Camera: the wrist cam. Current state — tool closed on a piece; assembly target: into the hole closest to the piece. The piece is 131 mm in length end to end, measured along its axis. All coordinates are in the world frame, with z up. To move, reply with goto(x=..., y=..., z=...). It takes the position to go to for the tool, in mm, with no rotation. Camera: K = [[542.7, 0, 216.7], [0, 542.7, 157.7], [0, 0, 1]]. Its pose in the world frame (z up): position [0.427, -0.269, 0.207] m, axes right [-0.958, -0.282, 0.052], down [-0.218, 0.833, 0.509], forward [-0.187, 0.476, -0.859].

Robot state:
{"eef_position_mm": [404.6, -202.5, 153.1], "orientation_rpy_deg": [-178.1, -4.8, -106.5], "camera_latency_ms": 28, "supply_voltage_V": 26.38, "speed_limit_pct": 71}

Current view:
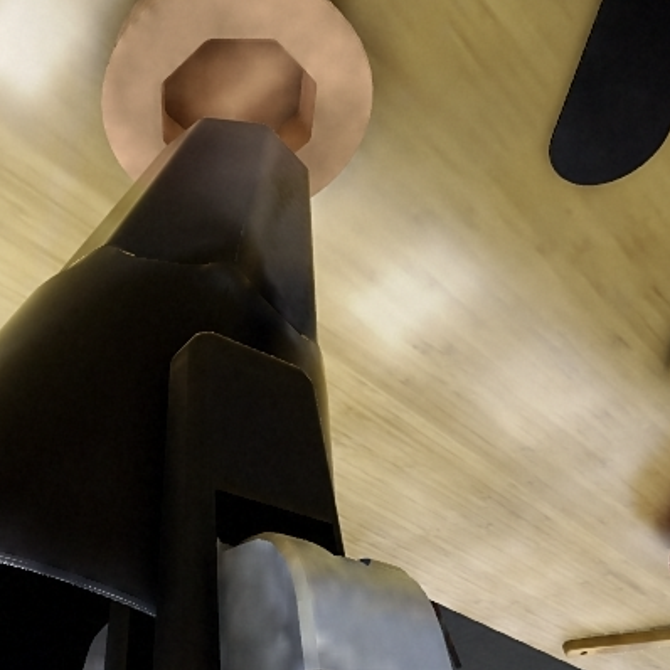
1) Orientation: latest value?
[-178.1, -4.8, -106.5]
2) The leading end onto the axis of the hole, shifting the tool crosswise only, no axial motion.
goto(x=405.4, y=-218.3, z=153.1)
